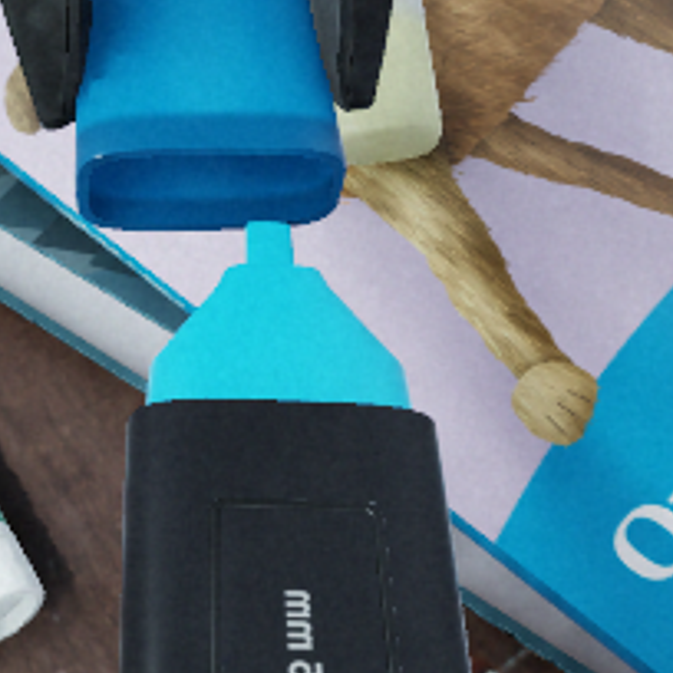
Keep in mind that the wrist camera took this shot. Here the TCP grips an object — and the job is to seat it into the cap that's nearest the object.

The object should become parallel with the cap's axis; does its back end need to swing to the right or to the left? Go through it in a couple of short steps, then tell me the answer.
Leading end at (267,223)
30 mm back along its center line: (281,488)
If it were straight, that would be at (301,500)
The difference has a component of 18.6 px to the left
At about 11.55 px/mm, that's 18.6 / 11.55 = 1.6 mm
Its back end leans asin(1.6 / 30) = 3° that way, so its leading end points to the right
Answer: Right
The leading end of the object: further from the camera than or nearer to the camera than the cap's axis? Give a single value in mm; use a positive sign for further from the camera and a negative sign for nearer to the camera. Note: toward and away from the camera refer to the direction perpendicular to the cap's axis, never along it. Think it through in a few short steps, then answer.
Leading end at (267,223), cap at (210,190)
Gap along the axis ≈ 1.9 mm
Pushed straight in, it lands at (265,208)
Its miss has a component of 23.7 px further from the camera
Scale that way ≈ 5.93 px/mm
Offset = 23.7 / 5.93 = 4.0 mm
Answer: 4.0
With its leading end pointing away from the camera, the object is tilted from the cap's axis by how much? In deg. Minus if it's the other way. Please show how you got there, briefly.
Leading end at (267,223)
30 mm back along its center line: (281,488)
If it were straight, that would be at (301,500)
The difference has a component of 12.5 px nearer to the camera
At about 4.7 px/mm, that's 12.5 / 4.7 = 2.7 mm
Its back end leans asin(2.7 / 30) = 5° that way, so its leading end points further from the camera
Answer: 5
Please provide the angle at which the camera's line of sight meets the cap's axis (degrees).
53°
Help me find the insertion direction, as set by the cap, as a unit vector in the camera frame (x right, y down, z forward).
[-0.07, -0.81, 0.58]
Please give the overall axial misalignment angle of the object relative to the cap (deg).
6°
